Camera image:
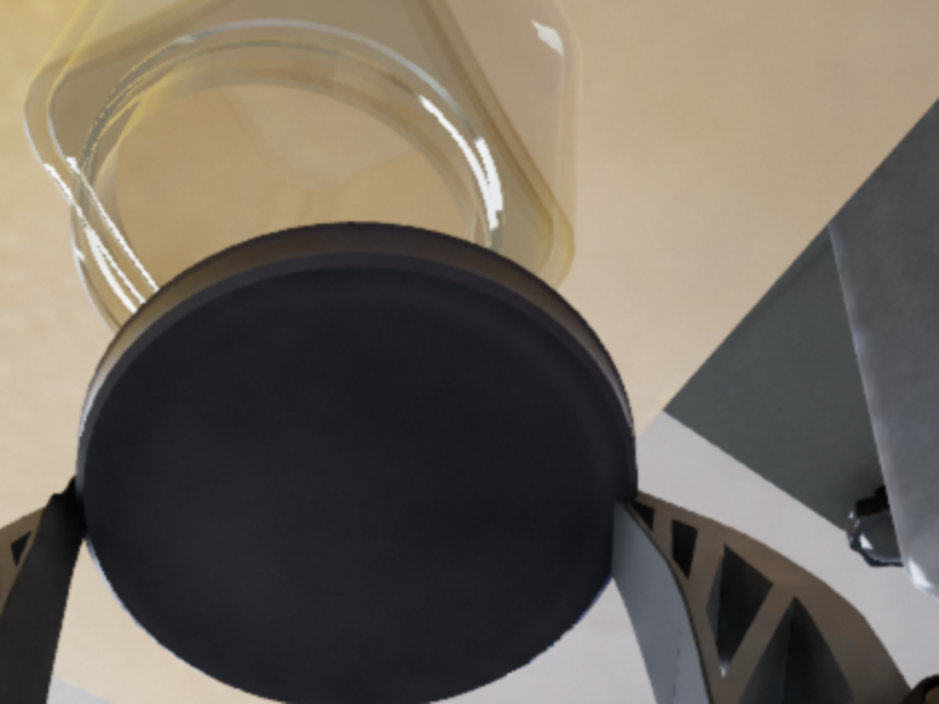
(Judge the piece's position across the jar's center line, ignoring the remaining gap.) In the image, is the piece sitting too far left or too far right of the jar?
Right
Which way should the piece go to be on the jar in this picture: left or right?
left
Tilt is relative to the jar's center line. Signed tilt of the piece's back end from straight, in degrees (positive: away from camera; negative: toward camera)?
-8°
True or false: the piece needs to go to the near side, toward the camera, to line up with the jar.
True
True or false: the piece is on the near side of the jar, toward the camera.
False
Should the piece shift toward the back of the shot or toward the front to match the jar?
Toward the front
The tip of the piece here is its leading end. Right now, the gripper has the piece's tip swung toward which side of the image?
Left
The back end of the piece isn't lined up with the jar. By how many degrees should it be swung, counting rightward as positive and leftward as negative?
-6°
